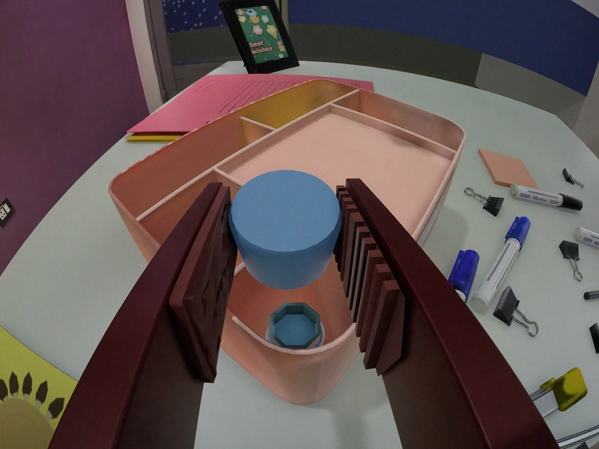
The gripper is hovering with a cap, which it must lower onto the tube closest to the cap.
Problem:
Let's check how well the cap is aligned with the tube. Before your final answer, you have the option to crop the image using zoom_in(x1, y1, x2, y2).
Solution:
zoom_in(170, 140, 450, 420)
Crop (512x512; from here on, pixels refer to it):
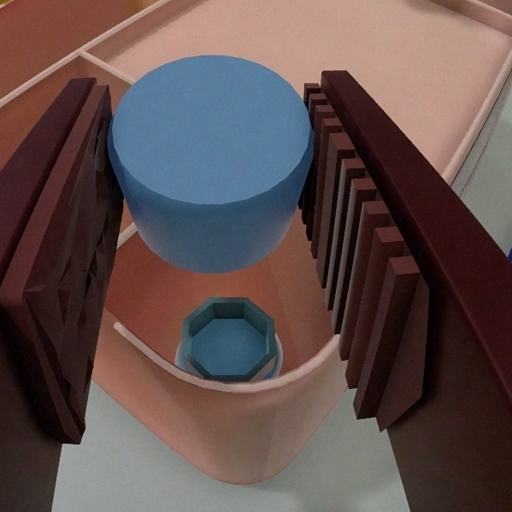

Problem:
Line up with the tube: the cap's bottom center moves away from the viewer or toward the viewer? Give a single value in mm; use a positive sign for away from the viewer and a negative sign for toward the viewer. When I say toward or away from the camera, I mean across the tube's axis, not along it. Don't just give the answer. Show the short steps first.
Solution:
Bottom at [212, 206], tube at [228, 337]
Gap along the axis ≈ 33.9 mm
Pushed straight on, it lands at [218, 303]
Its miss has a component of 34.6 px away from the viewer
Scale that way ≈ 4.21 px/mm
Offset = 34.6 / 4.21 = 8.2 mm
Final answer: -8.2

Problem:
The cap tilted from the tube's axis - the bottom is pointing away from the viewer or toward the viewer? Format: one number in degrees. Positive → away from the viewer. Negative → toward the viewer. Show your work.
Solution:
If it were straight, the cap would be seen about 38° from end-on
It's seen about 32° from end-on
Its tail end leans 38 - 32 = 6° toward the viewer, so its bottom points away from the viewer
Final answer: +6
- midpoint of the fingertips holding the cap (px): [211, 144]
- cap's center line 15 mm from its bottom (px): [211, 148]
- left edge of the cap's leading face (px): [135, 208]
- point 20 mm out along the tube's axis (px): [227, 292]
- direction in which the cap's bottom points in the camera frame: [-0.02, 0.62, 0.79]
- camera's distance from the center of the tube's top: 11.0 cm
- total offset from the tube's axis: 8.4 mm
